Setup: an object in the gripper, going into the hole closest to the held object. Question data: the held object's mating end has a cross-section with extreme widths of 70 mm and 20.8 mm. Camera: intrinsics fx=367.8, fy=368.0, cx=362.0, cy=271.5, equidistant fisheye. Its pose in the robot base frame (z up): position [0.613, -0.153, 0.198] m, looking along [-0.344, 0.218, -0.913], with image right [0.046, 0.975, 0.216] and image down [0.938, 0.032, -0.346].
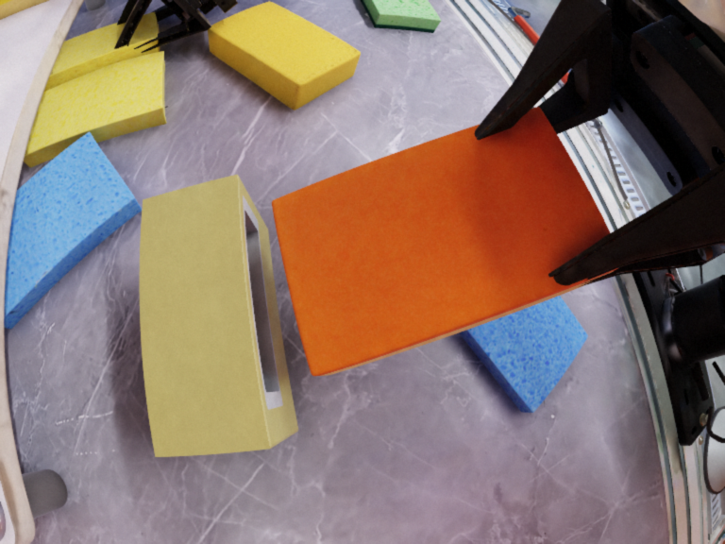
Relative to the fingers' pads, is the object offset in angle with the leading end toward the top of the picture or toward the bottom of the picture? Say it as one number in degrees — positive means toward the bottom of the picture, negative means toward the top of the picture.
-4
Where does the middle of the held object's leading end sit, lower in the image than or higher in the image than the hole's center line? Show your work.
Leading end at (296, 287), hole at (259, 300)
Gap along the axis ≈ 15.2 mm
Pushed straight in, it lands at (258, 295)
Its miss has a component of 5.9 px toward the top of the picture
Scale that way ≈ 2.58 px/mm
Offset = 5.9 / 2.58 = 2.3 mm
Answer: Higher
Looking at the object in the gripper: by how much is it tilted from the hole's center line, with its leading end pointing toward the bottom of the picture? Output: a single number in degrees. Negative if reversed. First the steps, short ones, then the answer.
Leading end at (296, 287)
50 mm back along its center line: (420, 243)
If it were straight, that would be at (422, 263)
The difference has a component of 18.8 px toward the top of the picture
At about 2.66 px/mm, that's 18.8 / 2.66 = 7.1 mm
Its rear end leans asin(7.1 / 50) = 8° that way, so its leading end points toward the bottom of the picture
Answer: 8
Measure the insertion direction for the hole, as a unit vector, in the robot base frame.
[0.15, -0.96, -0.22]
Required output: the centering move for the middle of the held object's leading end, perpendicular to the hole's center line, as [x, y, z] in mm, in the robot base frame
[2.0, 0.6, -1.1]
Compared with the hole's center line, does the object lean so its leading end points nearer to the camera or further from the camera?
Further
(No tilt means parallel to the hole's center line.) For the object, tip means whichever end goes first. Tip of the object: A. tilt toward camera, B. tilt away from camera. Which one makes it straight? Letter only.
A
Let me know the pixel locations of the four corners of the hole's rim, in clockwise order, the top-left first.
(243, 208), (258, 230), (279, 391), (265, 392)
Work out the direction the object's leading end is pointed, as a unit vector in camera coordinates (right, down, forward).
[-0.93, 0.33, 0.15]
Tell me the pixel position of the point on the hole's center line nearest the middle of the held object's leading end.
(297, 293)
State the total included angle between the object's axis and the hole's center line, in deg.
15 degrees
